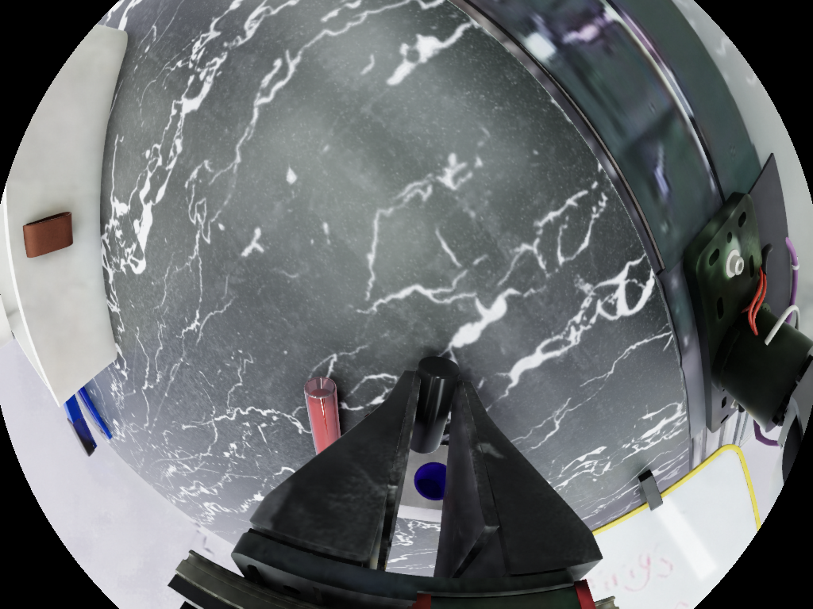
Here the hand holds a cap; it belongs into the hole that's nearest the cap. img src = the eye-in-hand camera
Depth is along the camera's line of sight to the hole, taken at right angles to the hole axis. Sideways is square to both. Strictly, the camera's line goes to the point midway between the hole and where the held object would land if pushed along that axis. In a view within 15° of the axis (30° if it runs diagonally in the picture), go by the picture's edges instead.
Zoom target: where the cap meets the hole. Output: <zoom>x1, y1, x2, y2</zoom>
<zoom>300, 340, 530, 570</zoom>
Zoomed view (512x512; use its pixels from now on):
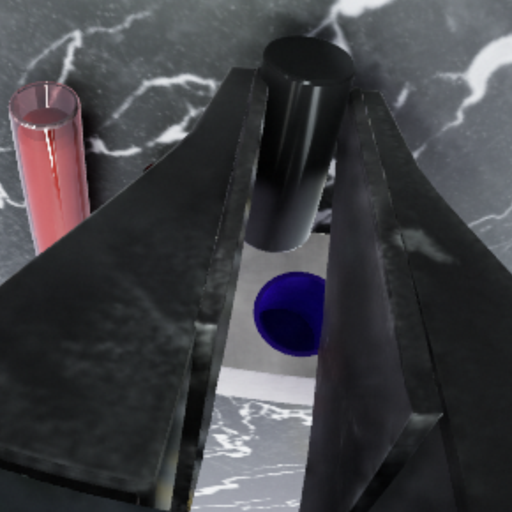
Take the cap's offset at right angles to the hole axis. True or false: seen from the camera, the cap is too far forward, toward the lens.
False
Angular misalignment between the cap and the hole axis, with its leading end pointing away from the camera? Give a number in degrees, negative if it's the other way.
-17
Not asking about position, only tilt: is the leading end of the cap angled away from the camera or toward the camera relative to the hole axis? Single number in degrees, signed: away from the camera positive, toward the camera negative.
-17
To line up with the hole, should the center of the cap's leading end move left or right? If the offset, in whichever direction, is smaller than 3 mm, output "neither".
right
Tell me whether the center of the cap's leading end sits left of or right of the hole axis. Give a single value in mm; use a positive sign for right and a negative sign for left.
-14.4
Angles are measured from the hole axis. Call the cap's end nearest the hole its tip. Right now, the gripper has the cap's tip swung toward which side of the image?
Right
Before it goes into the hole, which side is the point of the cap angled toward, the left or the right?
It's angled toward the right.
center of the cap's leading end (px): (270, 225)
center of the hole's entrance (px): (300, 313)
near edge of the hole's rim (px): (281, 346)
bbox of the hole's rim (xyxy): [259, 276, 340, 351]
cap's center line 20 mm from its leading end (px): (289, 148)
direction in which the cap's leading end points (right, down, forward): [-0.14, 0.94, 0.31]
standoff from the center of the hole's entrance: 20.8 mm
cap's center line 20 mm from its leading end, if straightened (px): (291, 176)
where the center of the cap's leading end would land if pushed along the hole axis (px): (253, 264)
